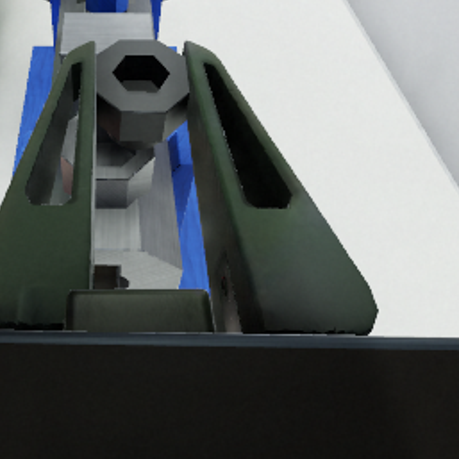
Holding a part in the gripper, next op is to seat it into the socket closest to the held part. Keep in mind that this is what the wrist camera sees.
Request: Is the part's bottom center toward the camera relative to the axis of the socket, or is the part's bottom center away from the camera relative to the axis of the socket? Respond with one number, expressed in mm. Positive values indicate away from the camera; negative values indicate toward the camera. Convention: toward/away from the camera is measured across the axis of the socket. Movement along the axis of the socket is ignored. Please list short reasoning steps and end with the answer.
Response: Bottom at [136, 125], socket at [107, 139]
Gap along the axis ≈ 5.0 mm
Pushed straight in, it lands at [135, 136]
Its miss has a component of 5.3 px away from the camera
Scale that way ≈ 2.84 px/mm
Offset = 5.3 / 2.84 = 1.9 mm
Answer: +1.9
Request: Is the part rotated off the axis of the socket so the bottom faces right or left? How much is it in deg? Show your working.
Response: Bottom at [136, 125]
20 mm back along its center line: [140, 75]
If it were straight, that would be at [140, 74]
The difference has a component of 0.4 px right
At about 4.03 px/mm, that's 0.4 / 4.03 = 0.1 mm
Its upper end leans asin(0.1 / 20) = 0° that way
Answer: 0°
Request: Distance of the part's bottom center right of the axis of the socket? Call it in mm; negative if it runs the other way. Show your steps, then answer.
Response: Bottom at [136, 125], socket at [107, 139]
Gap along the axis ≈ 5.0 mm
Pushed straight in, it lands at [135, 136]
Its miss has a component of 27.5 px right
Scale that way ≈ 3.53 px/mm
Offset = 27.5 / 3.53 = 7.8 mm
Answer: +7.8
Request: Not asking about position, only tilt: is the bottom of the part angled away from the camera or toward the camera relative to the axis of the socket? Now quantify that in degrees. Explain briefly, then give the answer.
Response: If it were straight, the part would be seen about 39° from end-on
It's seen about 38° from end-on
Its upper end leans 39 - 38 = 1° toward the camera, so its bottom points away from the camera
Answer: 1° away
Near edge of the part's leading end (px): [135, 150]
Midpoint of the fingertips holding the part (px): [138, 59]
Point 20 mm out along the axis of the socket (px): [108, 91]
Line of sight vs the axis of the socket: 37°
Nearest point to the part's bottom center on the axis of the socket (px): [107, 128]
